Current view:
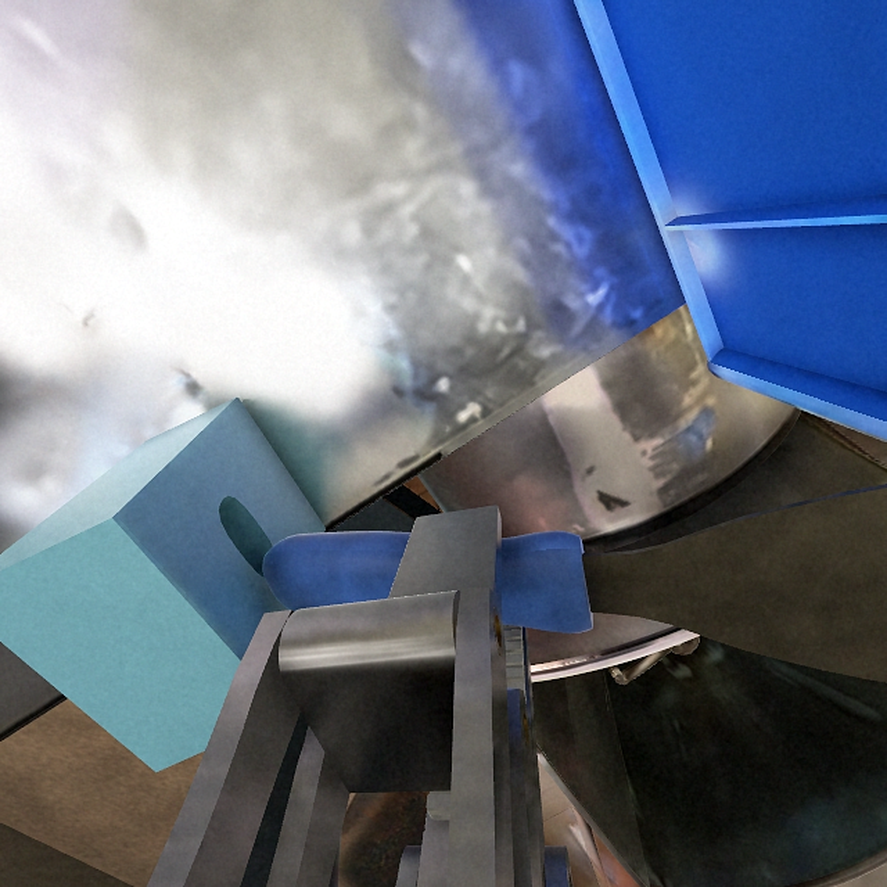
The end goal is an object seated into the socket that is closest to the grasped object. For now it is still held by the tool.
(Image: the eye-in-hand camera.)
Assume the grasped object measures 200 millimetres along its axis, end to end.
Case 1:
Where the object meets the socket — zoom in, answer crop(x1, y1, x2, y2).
crop(120, 320, 620, 820)
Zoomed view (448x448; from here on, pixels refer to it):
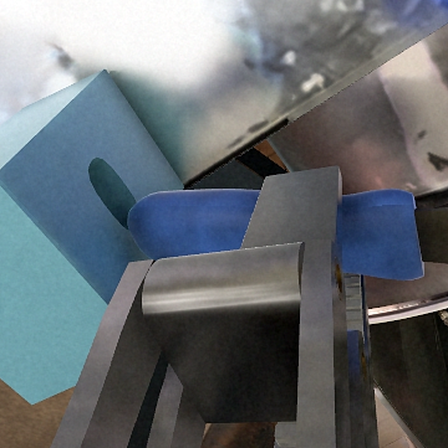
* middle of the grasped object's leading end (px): [137, 229]
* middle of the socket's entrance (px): [116, 195]
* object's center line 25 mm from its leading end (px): [191, 230]
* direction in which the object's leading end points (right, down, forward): [-0.92, 0.09, 0.38]
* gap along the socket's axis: 4.2 mm
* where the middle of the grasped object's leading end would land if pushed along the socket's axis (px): [128, 233]

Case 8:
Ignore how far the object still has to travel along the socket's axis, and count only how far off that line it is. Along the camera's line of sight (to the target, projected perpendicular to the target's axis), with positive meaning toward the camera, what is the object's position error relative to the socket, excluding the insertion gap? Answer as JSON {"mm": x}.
{"mm": 3.3}

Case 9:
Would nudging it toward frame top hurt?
No

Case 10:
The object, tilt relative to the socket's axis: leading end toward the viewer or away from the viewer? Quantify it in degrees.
20 deg away

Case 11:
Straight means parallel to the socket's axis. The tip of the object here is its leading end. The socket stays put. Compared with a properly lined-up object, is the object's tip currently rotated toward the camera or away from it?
The tip is rotated 20° away from the camera.
